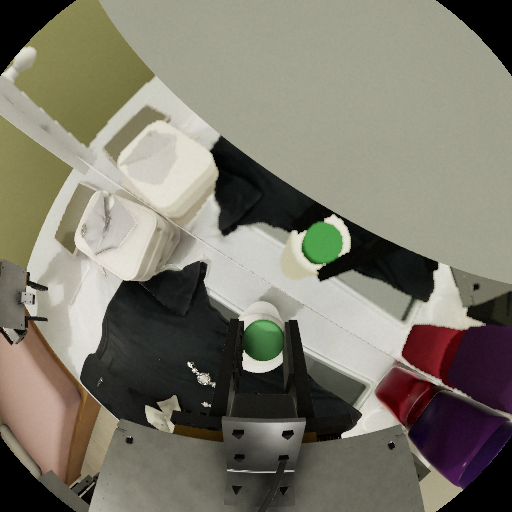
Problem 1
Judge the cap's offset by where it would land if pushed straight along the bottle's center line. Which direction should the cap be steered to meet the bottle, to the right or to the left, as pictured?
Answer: It should be steered to the left.
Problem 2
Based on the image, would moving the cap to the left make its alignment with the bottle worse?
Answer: No
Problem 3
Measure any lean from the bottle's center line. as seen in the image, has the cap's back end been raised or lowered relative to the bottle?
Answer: it's been raised.
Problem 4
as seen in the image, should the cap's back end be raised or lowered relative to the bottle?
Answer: it should be lowered.
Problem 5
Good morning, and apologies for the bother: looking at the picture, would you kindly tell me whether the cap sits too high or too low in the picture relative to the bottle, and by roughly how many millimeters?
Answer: Too high, by 16.2 mm
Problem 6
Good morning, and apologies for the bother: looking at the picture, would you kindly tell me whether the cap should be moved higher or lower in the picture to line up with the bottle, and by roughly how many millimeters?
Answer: Lower, by 16.2 mm
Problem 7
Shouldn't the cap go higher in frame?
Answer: No
